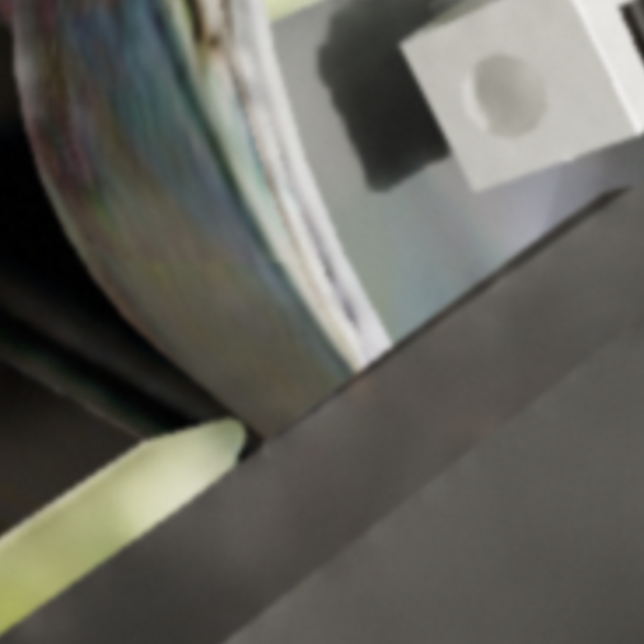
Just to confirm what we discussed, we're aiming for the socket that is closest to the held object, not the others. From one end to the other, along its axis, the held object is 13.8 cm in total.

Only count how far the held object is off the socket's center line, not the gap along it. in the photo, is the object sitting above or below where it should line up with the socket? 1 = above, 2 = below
2
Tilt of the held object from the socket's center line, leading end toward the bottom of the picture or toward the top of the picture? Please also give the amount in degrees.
Up, 1°
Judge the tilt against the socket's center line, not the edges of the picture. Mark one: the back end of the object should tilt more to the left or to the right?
right
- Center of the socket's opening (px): [503, 96]
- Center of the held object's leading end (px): [234, 430]
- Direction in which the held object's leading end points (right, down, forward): [0.62, -0.40, 0.68]
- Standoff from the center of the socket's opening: 117.8 mm
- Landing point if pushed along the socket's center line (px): [526, 142]
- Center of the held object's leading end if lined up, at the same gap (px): [199, 364]
